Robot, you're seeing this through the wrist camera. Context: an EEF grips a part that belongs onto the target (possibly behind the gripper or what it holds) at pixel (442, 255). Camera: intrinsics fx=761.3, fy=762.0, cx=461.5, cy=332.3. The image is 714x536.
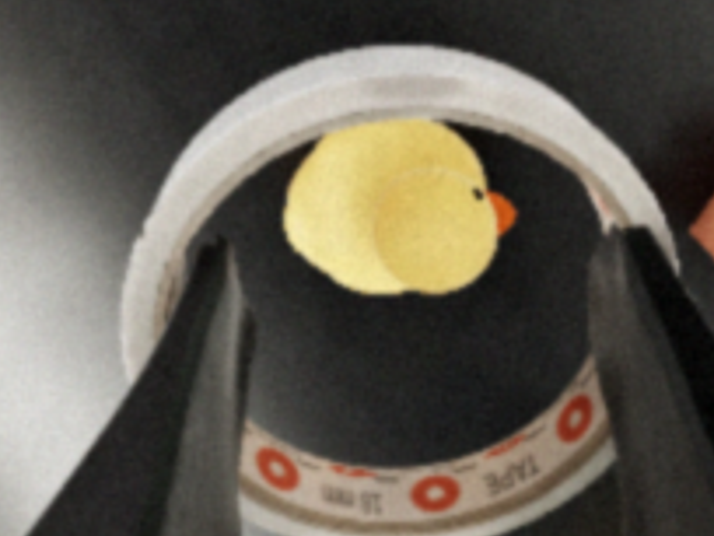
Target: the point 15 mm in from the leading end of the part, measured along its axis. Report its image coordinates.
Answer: [415, 347]

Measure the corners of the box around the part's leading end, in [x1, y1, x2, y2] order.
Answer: [142, 45, 641, 490]

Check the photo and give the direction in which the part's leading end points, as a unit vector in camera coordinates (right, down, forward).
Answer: [-0.16, -0.51, 0.84]

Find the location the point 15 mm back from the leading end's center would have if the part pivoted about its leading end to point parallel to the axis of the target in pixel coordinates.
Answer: [416, 347]

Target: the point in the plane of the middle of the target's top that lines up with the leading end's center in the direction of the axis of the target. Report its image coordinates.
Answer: [393, 246]

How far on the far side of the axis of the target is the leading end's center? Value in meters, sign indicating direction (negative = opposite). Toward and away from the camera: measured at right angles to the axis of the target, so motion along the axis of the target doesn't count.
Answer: -0.005

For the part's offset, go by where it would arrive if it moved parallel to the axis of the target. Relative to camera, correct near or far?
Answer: Far

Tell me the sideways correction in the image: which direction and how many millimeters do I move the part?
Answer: Right, 9 mm

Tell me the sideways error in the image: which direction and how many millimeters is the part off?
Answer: Left, 9 mm
